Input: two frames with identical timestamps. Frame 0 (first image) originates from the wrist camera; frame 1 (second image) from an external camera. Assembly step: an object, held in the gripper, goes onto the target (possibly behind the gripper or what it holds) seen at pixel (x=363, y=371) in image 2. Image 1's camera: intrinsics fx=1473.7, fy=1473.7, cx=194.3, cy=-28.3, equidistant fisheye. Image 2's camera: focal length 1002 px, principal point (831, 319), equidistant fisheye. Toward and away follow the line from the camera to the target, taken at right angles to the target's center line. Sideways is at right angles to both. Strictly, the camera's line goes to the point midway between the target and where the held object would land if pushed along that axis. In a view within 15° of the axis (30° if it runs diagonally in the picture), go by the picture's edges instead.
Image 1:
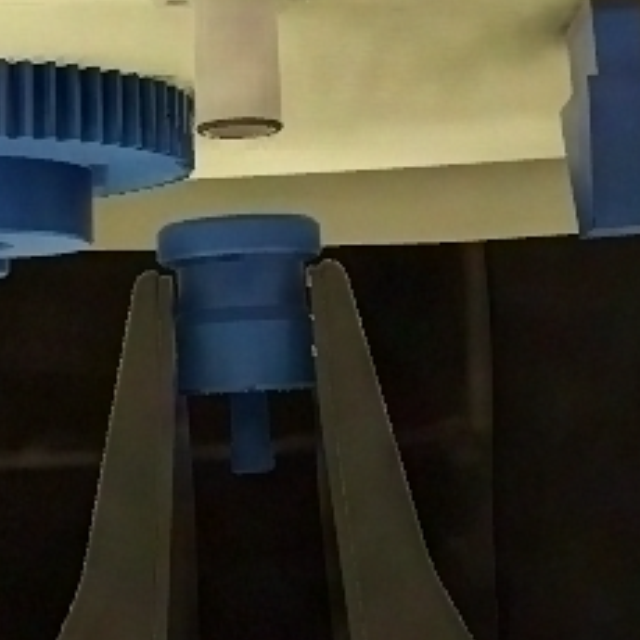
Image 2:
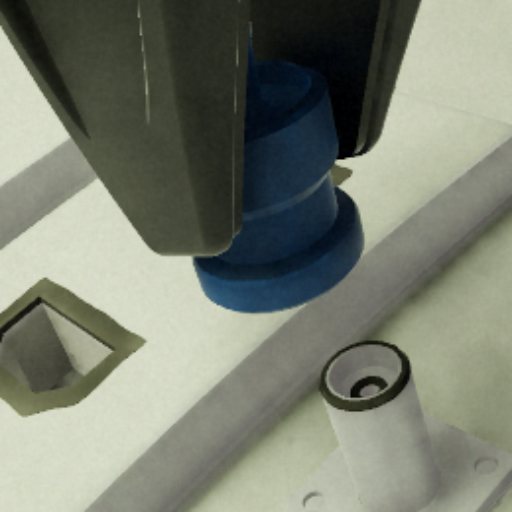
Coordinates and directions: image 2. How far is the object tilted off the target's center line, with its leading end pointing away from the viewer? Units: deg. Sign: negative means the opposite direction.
-1

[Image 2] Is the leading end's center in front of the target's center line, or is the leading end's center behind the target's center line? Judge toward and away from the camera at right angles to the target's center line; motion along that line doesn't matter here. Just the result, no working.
behind

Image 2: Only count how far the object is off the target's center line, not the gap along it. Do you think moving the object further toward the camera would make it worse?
No

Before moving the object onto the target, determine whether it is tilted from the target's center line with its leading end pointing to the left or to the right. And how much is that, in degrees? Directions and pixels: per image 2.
1° left
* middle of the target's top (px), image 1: (239, 131)
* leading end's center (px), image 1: (237, 224)
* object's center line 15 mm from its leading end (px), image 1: (247, 389)
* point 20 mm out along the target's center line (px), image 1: (248, 340)
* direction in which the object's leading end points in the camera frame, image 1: [-0.05, -0.95, 0.30]
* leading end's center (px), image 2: (282, 260)
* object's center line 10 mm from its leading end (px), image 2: (255, 157)
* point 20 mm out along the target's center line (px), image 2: (310, 174)
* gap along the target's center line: 0.0097 m
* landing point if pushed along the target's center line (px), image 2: (309, 346)
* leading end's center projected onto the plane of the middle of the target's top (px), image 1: (233, 119)

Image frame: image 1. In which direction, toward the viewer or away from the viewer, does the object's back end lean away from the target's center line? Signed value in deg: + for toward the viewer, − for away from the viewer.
1
